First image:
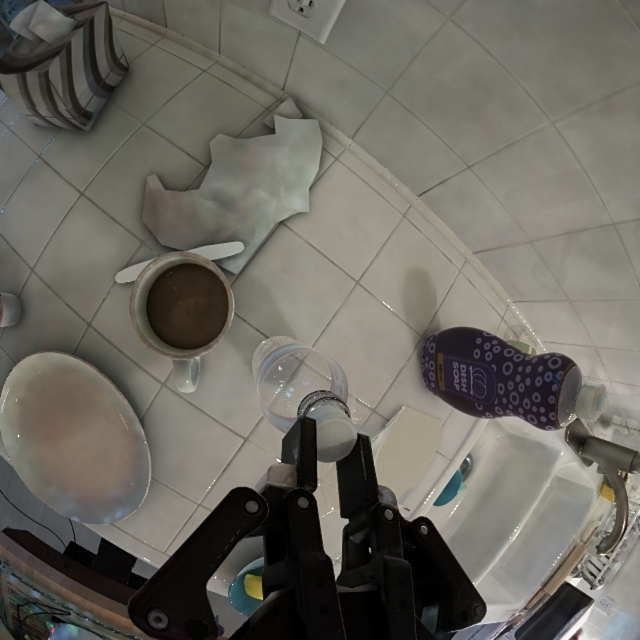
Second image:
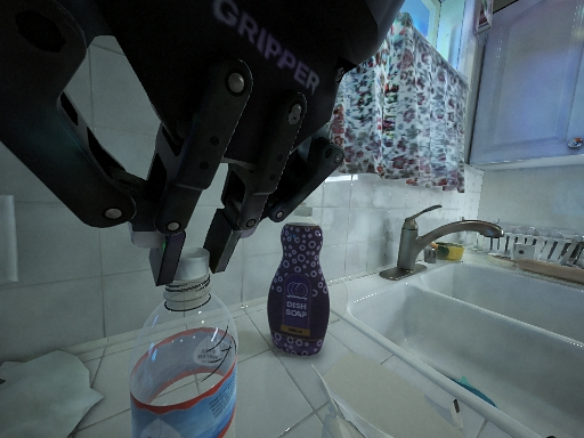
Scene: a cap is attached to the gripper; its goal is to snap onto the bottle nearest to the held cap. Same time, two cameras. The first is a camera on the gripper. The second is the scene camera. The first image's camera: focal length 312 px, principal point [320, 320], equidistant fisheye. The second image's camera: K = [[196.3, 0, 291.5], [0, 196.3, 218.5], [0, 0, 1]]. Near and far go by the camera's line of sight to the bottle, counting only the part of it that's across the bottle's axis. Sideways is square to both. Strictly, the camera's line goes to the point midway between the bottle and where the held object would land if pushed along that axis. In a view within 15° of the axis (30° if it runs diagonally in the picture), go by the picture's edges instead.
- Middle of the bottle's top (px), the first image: [329, 423]
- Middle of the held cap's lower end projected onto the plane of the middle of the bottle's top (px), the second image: [186, 276]
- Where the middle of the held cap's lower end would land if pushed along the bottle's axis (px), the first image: [323, 427]
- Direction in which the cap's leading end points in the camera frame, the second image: [-0.13, 0.98, 0.11]
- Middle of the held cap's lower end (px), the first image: [324, 429]
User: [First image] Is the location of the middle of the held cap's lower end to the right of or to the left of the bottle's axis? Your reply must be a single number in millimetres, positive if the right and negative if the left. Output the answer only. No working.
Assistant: -3.3
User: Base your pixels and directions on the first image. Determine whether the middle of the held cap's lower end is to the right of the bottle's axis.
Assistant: No
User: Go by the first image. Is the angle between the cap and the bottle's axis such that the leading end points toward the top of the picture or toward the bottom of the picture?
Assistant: Up
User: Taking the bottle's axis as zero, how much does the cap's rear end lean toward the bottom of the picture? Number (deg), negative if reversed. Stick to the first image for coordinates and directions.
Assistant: 5
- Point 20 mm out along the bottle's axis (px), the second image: [188, 243]
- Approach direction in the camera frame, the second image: [-0.05, 0.99, 0.10]
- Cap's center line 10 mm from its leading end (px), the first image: [330, 438]
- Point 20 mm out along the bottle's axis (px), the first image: [342, 438]
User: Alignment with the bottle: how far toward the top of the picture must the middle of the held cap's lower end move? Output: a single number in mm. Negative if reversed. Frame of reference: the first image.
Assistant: 1.7
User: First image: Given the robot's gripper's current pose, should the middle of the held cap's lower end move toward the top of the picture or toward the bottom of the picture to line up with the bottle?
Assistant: Up
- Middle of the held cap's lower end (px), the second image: [186, 271]
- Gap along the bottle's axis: 3.0 mm
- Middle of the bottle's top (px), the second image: [188, 274]
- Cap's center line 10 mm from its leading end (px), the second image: [187, 256]
